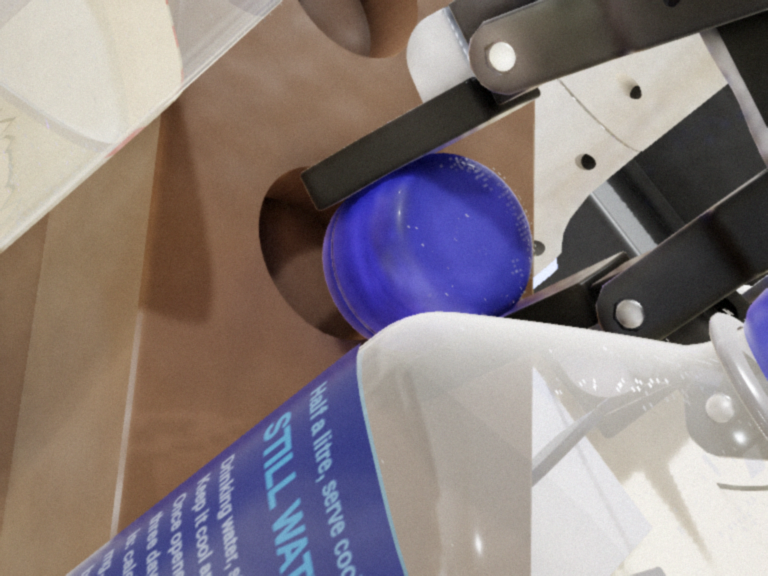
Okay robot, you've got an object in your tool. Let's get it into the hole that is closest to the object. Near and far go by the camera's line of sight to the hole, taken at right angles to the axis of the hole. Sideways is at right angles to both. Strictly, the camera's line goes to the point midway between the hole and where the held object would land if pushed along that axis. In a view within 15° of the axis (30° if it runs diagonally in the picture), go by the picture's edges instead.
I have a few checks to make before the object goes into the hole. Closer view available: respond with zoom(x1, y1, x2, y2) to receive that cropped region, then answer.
zoom(130, 110, 570, 550)
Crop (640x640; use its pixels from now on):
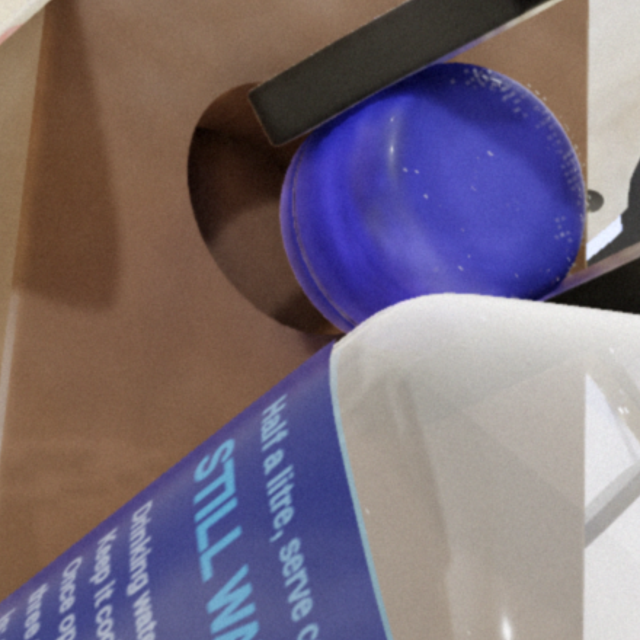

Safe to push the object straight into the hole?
No. Swing the object's tail end 10 degrees away from the camera, pivoting on its leading end. Shift the object 8 mm up in the image and 2 mm towards the camera. Then guide it straight in.
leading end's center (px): (381, 234)
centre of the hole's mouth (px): (297, 208)
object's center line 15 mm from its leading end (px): (452, 199)
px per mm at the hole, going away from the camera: 5.9
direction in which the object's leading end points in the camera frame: [-0.53, 0.26, 0.81]
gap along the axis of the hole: 8 mm
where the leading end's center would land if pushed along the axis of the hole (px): (336, 259)
